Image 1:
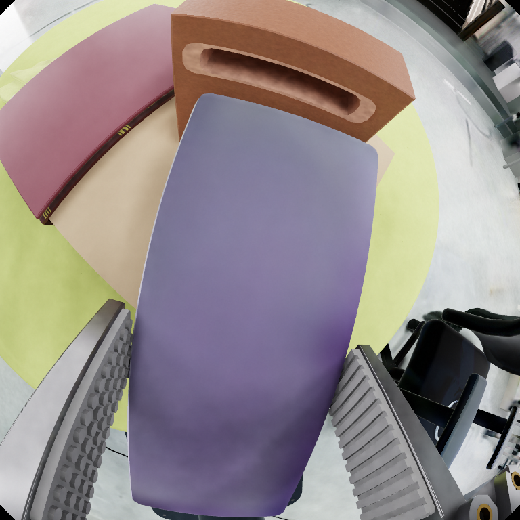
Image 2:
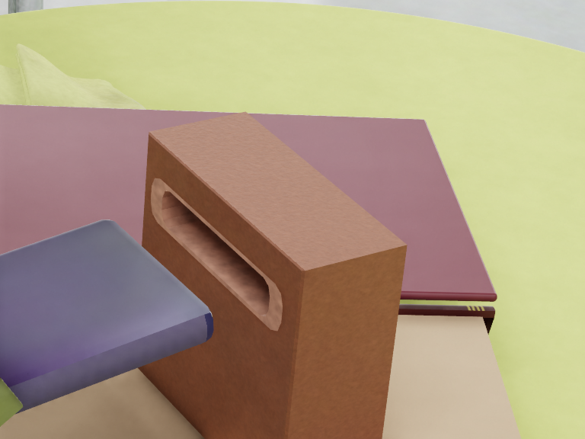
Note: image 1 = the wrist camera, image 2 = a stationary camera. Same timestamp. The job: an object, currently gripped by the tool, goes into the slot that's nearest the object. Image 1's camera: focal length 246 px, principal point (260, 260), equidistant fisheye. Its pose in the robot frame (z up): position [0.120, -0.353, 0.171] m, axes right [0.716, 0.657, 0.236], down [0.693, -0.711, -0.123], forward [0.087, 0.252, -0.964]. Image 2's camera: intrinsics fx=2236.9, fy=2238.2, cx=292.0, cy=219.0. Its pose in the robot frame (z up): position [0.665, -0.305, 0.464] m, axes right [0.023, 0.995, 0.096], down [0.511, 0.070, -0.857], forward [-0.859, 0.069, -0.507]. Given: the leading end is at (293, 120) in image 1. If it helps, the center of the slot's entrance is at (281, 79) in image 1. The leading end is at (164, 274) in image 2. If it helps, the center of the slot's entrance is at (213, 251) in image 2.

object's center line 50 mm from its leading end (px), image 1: (261, 270)
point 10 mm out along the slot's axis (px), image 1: (277, 94)
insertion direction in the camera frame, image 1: [0.20, -0.97, 0.17]
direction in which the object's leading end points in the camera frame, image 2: [0.84, -0.30, 0.45]
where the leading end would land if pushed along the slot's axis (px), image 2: (226, 259)
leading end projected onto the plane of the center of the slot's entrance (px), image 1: (300, 83)
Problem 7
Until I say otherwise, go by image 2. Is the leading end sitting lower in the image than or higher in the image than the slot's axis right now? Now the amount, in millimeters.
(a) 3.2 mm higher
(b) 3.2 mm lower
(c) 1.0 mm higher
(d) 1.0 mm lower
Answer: b
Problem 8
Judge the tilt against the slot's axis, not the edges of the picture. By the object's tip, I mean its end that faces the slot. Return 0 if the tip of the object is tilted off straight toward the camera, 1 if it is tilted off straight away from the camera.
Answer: 0
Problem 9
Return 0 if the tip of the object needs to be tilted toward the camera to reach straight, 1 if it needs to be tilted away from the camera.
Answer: 1
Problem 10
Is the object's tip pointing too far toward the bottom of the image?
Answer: No
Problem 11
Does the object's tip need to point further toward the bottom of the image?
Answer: Yes
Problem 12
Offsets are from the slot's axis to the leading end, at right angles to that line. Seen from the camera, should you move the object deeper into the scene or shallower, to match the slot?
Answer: Deeper
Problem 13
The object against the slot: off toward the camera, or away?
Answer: toward the camera
